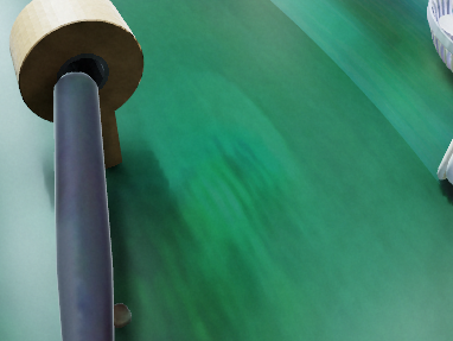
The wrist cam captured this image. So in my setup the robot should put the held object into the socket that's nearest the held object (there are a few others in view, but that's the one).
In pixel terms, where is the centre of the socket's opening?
[83, 76]

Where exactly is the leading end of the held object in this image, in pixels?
[75, 84]

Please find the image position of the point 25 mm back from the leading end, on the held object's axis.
[77, 123]

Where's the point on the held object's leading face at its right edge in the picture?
[94, 80]

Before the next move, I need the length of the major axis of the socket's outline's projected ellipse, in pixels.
44

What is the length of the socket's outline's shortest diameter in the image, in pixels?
34

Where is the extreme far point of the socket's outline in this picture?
[89, 92]

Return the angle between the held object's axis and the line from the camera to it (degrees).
45

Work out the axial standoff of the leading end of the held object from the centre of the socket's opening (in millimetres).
5

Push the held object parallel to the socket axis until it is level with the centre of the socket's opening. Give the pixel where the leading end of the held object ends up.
[73, 78]

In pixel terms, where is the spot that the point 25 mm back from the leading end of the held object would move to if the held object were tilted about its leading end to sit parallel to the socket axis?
[88, 116]

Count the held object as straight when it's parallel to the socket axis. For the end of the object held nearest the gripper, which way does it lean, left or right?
left

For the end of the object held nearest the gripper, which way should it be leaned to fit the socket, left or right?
right

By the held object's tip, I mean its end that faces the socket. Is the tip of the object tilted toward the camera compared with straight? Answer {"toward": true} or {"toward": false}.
{"toward": true}

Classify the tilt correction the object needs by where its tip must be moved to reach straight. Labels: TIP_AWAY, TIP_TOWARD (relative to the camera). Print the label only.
TIP_AWAY
